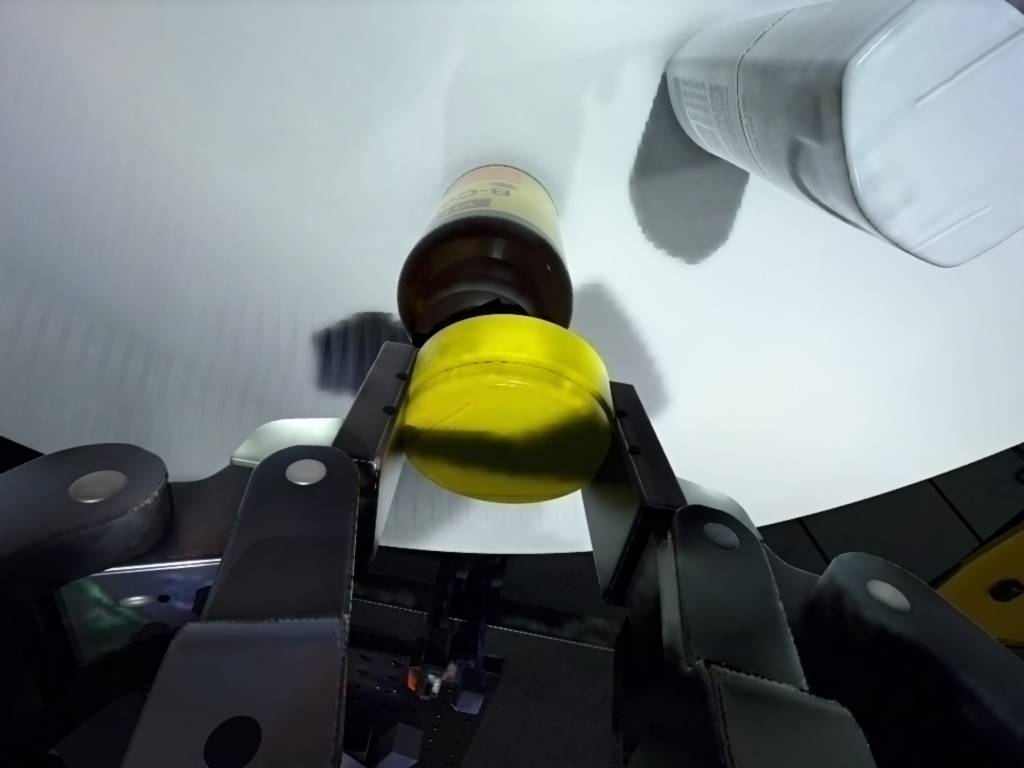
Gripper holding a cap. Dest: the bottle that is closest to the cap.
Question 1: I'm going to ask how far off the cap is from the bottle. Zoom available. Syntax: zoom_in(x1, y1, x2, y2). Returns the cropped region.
zoom_in(320, 180, 680, 540)
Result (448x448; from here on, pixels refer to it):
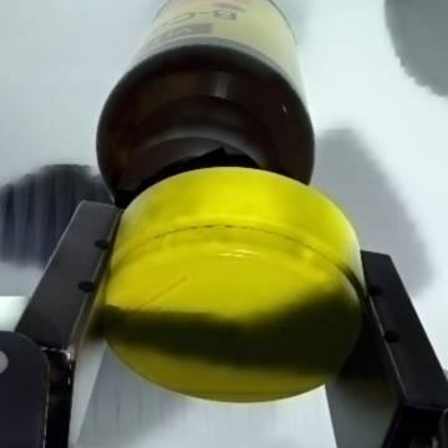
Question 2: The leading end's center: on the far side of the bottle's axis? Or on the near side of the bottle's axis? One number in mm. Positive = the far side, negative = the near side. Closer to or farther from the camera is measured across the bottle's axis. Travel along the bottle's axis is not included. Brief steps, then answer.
Leading end at [236, 262], bottle at [196, 214]
Gap along the axis ≈ 19.4 mm
Pushed straight on, it lands at [238, 205]
Its miss has a component of 13.2 px to the near side
Scale that way ≈ 4.61 px/mm
Offset = 13.2 / 4.61 = 2.9 mm
Final answer: -2.9
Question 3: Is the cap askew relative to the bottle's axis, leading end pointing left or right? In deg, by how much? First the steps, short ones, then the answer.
Leading end at [236, 262]
10 mm back along its center line: [231, 311]
If it were straight, that would be at [234, 300]
The difference has a component of 1.4 px left
At about 6.66 px/mm, that's 1.4 / 6.66 = 0.2 mm
Its back end leans asin(0.2 / 10) = 1° that way, so its leading end points right
Final answer: 1° right
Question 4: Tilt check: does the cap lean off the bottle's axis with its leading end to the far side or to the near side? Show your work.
Leading end at [236, 262]
10 mm back along its center line: [231, 311]
If it were straight, that would be at [234, 300]
The difference has a component of 12.8 px to the far side
At about 5.27 px/mm, that's 12.8 / 5.27 = 2.4 mm
Its back end leans asin(2.4 / 10) = 14° that way, so its leading end points to the near side
Final answer: near side
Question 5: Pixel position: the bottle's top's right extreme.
[278, 222]
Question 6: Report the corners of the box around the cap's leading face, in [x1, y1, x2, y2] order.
[113, 166, 360, 334]
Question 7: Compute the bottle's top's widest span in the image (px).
166
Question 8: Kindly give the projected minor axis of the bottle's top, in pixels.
143
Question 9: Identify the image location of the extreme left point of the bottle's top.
[113, 204]
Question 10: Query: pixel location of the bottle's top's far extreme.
[190, 280]
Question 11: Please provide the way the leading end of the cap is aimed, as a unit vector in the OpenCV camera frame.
[0.07, -0.73, 0.68]
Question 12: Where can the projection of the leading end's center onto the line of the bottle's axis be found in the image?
[186, 272]
